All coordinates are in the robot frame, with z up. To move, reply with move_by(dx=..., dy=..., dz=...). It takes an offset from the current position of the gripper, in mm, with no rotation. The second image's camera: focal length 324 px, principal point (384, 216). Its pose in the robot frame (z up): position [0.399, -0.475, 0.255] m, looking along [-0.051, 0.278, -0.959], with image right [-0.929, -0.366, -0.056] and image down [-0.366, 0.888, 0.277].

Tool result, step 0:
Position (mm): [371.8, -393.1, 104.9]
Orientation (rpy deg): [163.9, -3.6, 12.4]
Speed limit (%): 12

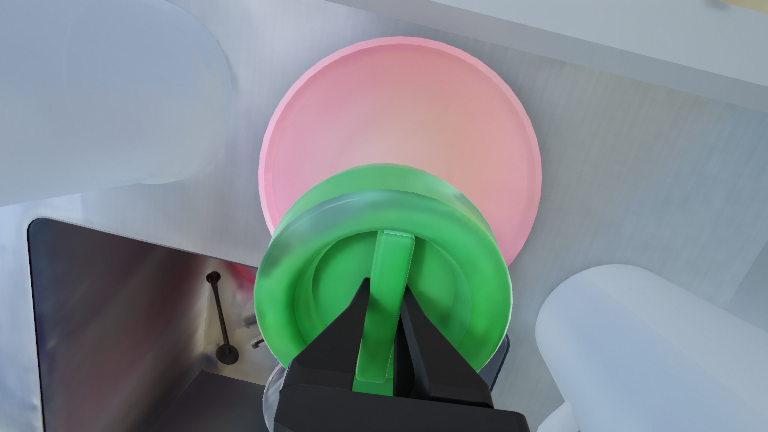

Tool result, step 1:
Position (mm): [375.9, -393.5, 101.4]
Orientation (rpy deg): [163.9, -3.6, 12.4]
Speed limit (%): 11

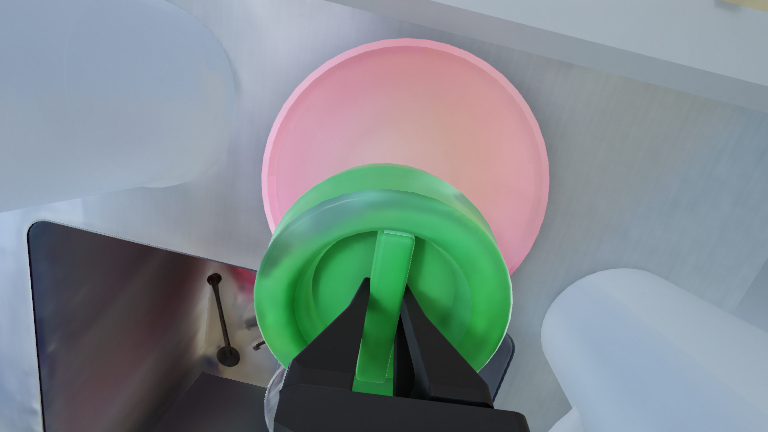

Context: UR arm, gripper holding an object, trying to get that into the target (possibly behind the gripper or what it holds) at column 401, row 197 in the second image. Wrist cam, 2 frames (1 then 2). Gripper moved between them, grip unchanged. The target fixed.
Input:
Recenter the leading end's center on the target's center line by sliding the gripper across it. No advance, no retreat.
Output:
move_by(dx=2.7, dy=-36.0, dz=0.0)
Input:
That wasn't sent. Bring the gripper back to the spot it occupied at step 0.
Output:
move_by(dx=-4.1, dy=0.4, dz=3.5)
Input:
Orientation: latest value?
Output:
[163.9, -3.6, 12.4]
